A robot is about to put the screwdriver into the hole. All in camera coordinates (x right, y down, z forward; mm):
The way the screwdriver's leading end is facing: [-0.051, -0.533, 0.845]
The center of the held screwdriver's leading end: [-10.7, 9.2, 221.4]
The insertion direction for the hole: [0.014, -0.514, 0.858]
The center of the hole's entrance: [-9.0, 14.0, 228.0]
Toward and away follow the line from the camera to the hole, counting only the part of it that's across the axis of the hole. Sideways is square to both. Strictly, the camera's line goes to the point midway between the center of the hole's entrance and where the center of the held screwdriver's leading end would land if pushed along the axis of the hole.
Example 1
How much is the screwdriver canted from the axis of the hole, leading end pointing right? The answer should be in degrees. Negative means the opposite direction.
-4

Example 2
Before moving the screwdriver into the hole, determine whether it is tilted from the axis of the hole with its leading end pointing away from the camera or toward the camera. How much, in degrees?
Toward, 1°

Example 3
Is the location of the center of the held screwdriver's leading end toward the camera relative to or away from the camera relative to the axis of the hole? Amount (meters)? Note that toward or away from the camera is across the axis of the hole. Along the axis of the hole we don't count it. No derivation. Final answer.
Toward, 0.0073 m

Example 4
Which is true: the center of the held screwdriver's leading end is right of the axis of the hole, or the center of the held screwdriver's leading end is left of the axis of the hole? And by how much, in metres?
Left, 0.0024 m
